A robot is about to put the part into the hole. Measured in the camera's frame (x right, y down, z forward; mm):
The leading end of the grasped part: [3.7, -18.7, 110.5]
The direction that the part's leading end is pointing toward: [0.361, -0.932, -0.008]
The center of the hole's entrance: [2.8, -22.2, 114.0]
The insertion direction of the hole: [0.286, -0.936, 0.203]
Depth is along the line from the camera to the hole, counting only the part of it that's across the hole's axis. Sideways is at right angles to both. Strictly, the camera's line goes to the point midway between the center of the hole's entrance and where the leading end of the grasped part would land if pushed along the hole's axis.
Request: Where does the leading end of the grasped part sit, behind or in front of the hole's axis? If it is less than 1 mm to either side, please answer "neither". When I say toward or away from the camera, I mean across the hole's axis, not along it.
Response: In front
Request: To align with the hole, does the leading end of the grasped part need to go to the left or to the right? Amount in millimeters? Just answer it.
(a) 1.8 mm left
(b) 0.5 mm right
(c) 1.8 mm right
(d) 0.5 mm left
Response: a
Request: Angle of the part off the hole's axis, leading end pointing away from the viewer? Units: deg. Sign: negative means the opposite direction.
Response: -12
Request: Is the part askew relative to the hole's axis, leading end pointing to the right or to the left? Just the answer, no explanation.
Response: Right
